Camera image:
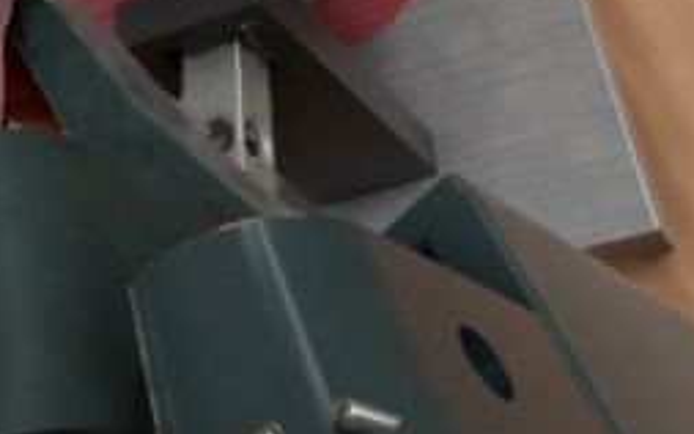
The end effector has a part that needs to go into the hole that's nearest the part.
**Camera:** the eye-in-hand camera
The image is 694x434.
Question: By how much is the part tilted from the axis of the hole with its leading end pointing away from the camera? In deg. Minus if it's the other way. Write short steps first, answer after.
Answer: If it were straight, the part would be seen about 39° from end-on
It's seen about 45° from end-on
Its rear end leans 45 - 39 = 6° away from the camera, so its leading end points toward the camera
=> -6
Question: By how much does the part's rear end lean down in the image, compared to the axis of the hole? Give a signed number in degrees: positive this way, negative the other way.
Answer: 8
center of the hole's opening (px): [210, 138]
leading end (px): [205, 133]
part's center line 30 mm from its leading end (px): [60, 72]
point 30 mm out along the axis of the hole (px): [97, 57]
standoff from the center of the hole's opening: 2.7 mm
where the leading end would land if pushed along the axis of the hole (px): [214, 140]
